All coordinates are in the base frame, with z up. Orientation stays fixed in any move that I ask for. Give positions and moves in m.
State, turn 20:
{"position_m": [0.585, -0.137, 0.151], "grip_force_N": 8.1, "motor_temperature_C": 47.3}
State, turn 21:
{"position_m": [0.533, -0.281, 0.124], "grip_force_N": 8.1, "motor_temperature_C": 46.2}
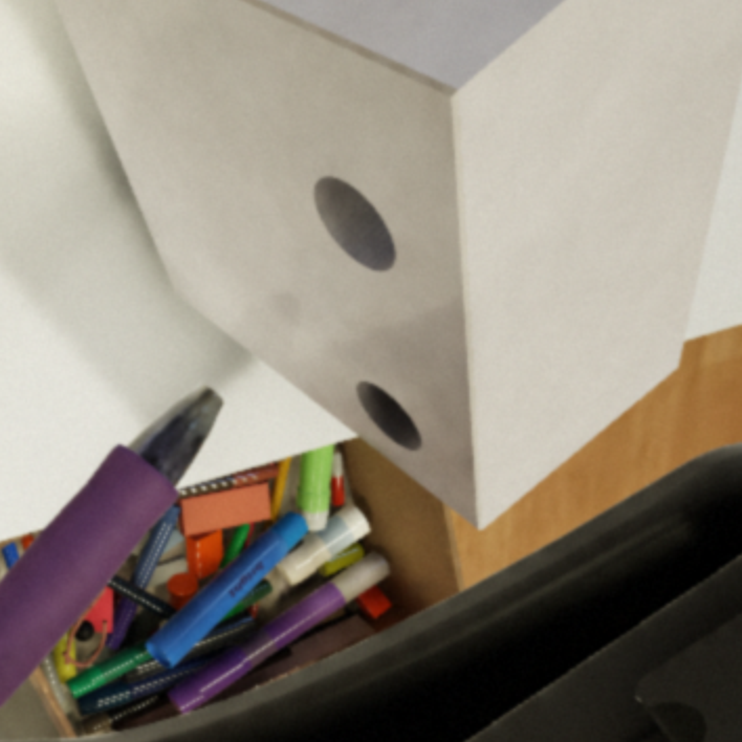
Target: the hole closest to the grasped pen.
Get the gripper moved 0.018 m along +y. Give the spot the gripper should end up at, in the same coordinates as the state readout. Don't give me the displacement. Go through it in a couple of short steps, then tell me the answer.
Now at [0.533, -0.281, 0.124]
Move by [0.000, 0.018, 0.000]
x: 0.533 + 0.000 = 0.533
y: -0.281 + 0.018 = -0.263
z: 0.124 + 0.000 = 0.124
Answer: [0.533, -0.263, 0.124]
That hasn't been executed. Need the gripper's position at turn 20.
[0.585, -0.137, 0.151]
